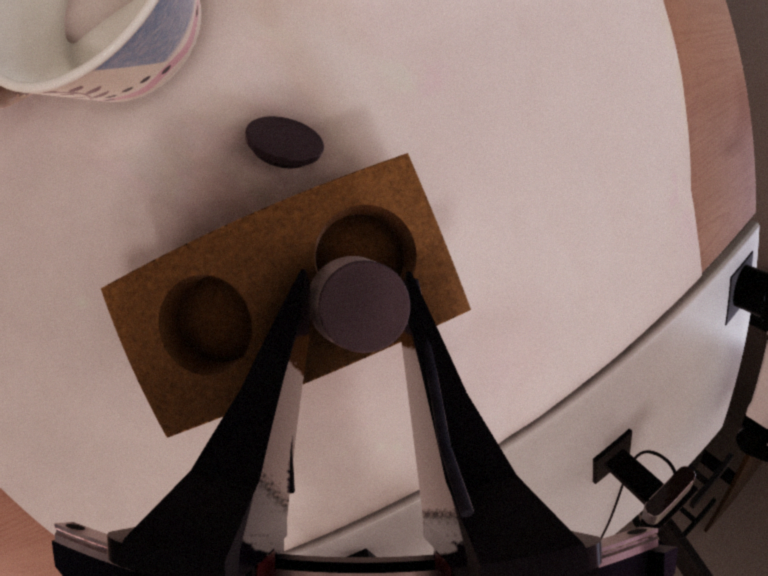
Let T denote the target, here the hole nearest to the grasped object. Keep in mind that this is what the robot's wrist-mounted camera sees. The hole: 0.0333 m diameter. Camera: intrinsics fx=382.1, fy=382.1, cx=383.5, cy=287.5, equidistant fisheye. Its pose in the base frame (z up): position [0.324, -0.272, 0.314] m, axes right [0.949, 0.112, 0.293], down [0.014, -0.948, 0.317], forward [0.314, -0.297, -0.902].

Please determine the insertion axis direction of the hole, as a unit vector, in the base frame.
[0.16, -0.28, -0.95]
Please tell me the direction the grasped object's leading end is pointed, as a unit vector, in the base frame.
[0.16, -0.31, -0.94]
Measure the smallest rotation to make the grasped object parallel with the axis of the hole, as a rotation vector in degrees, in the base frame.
[2, 0, 0]
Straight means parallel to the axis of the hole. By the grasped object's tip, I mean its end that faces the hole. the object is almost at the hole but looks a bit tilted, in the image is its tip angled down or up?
its tip is angled down.
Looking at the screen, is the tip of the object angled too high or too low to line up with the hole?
Too low
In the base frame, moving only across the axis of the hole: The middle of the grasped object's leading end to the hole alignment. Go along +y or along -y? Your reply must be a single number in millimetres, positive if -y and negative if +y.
-14
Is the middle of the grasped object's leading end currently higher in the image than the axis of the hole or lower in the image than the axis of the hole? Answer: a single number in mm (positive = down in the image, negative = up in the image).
15
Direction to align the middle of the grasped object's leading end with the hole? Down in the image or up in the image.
Up
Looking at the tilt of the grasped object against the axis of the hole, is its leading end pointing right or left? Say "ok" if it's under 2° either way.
ok
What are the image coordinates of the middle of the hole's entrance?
(366, 255)
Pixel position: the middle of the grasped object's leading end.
(352, 301)
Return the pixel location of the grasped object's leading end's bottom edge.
(353, 347)
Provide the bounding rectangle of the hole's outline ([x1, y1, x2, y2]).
[314, 204, 416, 307]
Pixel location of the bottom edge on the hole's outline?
(366, 307)
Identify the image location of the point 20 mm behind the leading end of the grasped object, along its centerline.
(358, 304)
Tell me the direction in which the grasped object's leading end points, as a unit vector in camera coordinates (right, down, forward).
[-0.16, 0.00, 0.99]
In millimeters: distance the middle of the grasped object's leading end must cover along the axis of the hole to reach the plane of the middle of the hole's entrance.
Hard to tell from nearly end-on: about 0 to 5 mm. A look from the side would help.
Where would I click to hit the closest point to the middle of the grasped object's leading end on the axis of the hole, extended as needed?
(366, 255)
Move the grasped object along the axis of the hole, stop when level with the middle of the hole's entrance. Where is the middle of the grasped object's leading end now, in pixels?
(352, 301)
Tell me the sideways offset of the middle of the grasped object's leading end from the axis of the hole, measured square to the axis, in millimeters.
15
